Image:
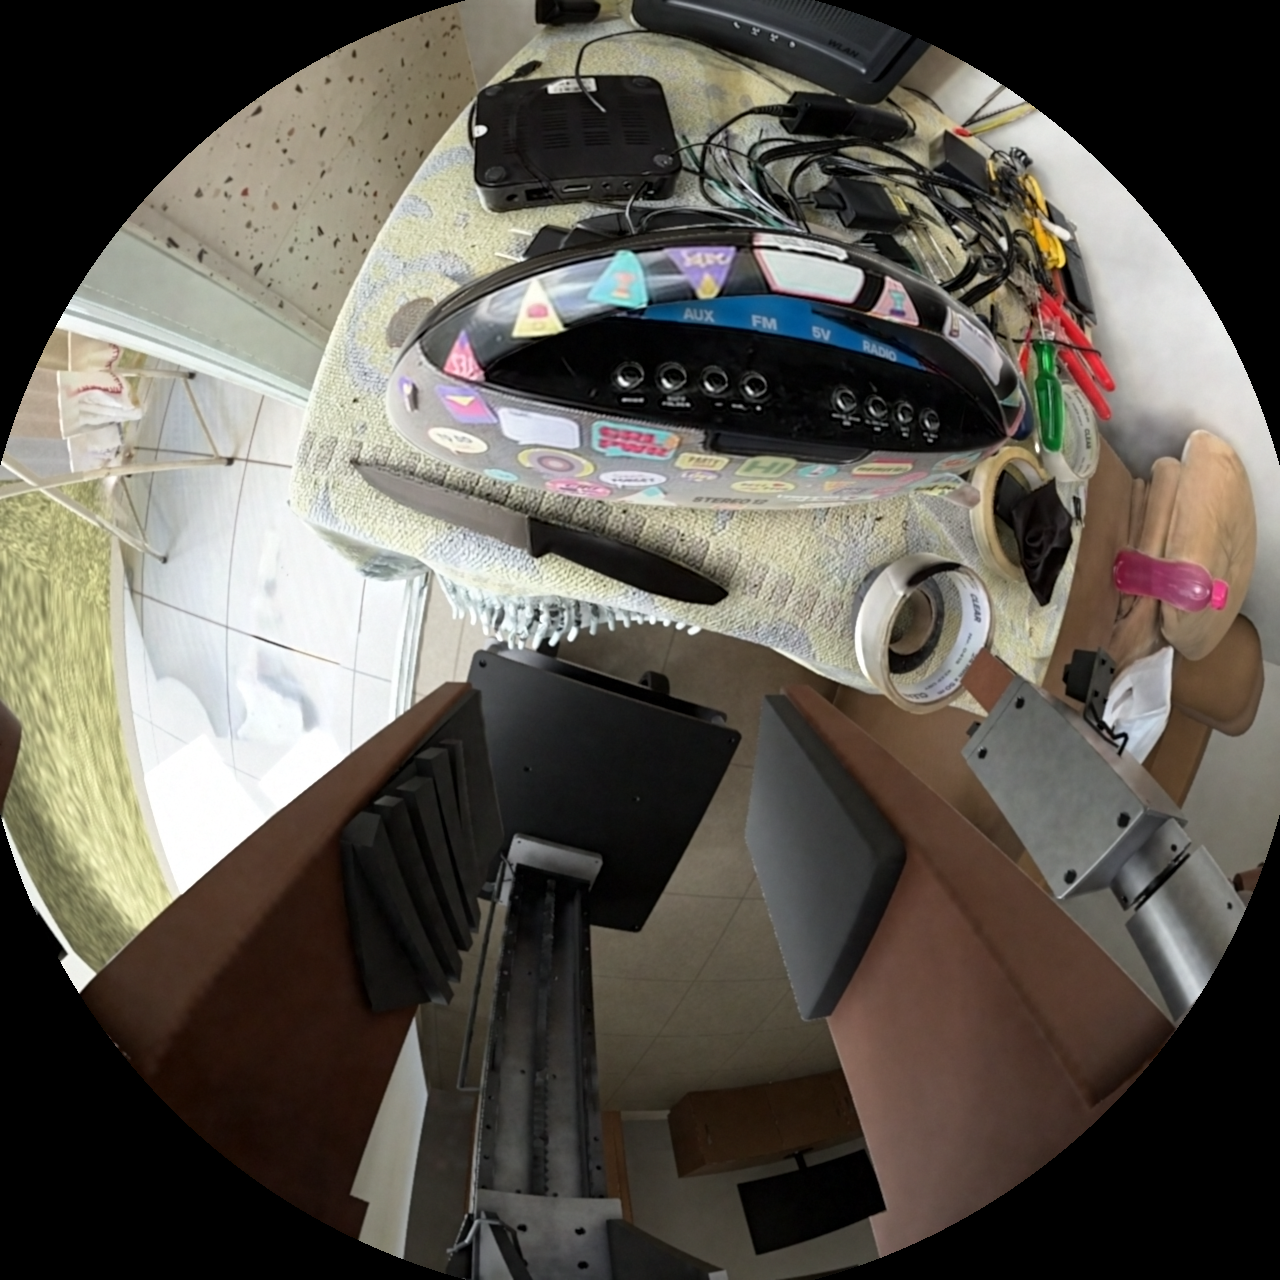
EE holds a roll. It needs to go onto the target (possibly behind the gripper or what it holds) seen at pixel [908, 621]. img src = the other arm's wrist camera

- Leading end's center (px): (916, 625)
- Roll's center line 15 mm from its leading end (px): (930, 632)
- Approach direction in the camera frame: [-0.11, -0.23, 0.97]
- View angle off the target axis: 41 degrees
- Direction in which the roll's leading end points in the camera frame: [-0.08, -0.33, 0.94]
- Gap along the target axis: 8.2 mm
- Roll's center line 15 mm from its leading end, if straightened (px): (931, 630)
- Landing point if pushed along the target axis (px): (908, 622)
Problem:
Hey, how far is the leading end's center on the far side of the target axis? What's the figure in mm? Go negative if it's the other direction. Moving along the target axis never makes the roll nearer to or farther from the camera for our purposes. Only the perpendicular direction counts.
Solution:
0.5
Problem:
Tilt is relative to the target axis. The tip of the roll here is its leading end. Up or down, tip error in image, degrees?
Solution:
Up 6°
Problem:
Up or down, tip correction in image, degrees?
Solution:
Down 6°
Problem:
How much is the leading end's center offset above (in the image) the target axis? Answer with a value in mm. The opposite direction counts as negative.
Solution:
-0.8
